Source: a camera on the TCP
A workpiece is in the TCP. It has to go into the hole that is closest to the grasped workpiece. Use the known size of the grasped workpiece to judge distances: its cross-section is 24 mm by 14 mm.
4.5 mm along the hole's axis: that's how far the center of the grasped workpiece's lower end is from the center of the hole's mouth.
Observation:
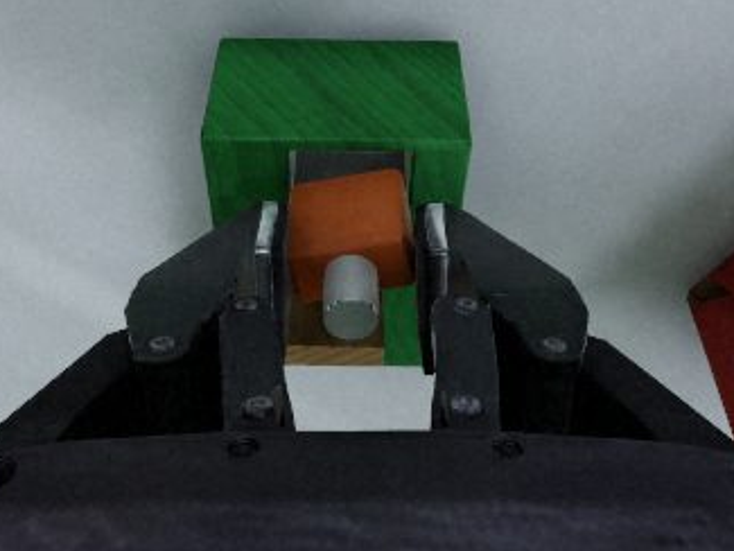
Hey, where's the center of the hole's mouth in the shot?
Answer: [350, 179]

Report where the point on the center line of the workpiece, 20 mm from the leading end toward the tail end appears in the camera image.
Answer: [350, 260]

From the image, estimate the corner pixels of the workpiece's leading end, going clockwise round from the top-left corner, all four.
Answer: [290, 182], [398, 163], [408, 212], [304, 230]

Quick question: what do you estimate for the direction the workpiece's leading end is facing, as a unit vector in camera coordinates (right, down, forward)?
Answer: [0.00, -0.50, 0.87]

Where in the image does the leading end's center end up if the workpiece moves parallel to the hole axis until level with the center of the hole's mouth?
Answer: [350, 182]

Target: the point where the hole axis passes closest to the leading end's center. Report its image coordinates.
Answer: [349, 195]

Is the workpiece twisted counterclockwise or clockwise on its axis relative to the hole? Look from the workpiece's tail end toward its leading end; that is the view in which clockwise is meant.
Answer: counterclockwise

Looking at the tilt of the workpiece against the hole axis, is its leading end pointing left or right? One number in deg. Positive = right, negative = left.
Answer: -1

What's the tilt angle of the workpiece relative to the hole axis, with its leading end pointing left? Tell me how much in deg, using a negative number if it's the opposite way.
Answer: +1

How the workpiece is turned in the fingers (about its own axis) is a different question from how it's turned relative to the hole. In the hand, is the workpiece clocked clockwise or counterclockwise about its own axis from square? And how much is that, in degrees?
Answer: 12° counterclockwise

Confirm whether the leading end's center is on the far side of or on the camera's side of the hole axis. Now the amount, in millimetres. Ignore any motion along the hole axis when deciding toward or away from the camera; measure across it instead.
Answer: 0.7 mm to the far side

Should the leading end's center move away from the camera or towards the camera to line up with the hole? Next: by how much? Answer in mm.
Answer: 0.7 mm towards

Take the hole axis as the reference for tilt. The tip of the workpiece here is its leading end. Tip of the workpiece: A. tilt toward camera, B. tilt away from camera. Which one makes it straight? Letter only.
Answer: A

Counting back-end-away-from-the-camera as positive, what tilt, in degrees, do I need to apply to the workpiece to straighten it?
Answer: 12 degrees

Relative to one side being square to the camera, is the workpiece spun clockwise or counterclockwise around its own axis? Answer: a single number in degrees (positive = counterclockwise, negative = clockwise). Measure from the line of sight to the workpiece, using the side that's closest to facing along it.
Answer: +11
